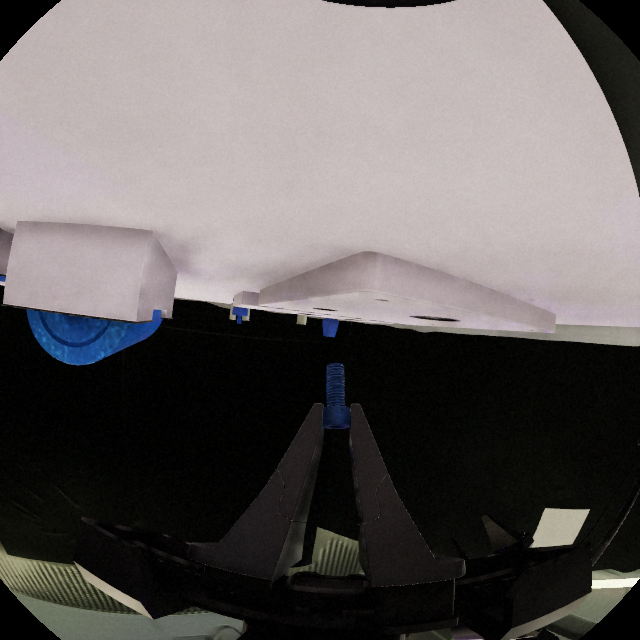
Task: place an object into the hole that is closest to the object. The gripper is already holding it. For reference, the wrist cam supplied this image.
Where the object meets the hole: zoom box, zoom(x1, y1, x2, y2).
zoom(260, 280, 420, 440)
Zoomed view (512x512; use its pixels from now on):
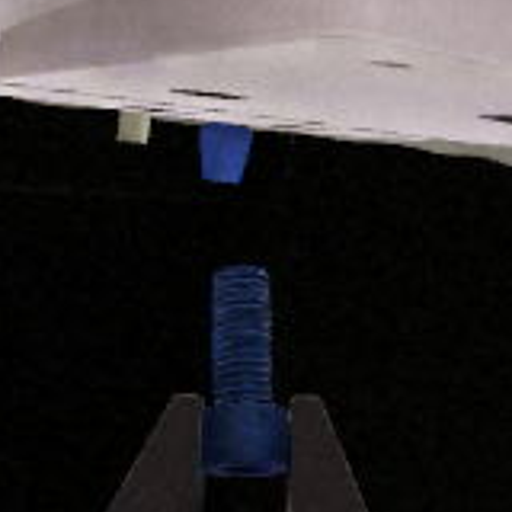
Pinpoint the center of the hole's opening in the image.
[209, 95]
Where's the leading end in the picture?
[241, 275]
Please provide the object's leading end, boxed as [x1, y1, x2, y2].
[212, 264, 269, 285]
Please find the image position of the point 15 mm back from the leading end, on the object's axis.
[243, 376]
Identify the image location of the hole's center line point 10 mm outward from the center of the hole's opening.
[202, 164]
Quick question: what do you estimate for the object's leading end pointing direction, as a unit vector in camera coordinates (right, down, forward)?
[0.00, -0.86, 0.51]
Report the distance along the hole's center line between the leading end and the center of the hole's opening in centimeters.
2.5 cm
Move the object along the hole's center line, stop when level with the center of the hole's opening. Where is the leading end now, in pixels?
[260, 100]
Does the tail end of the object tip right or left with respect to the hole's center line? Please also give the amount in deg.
6.4° right
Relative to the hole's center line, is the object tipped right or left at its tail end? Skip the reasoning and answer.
right
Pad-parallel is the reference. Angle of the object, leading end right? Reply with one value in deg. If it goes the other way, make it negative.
-3.2
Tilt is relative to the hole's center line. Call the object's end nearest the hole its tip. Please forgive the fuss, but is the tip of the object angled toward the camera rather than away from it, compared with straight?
No
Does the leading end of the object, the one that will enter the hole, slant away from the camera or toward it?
away
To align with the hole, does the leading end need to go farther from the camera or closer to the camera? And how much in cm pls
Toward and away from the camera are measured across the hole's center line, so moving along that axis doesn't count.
Unclear from this view: somewhere between 1.7 cm closer and 1.1 cm farther. I'd look again from closer, or from another side.
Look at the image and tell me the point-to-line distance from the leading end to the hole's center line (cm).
0.7
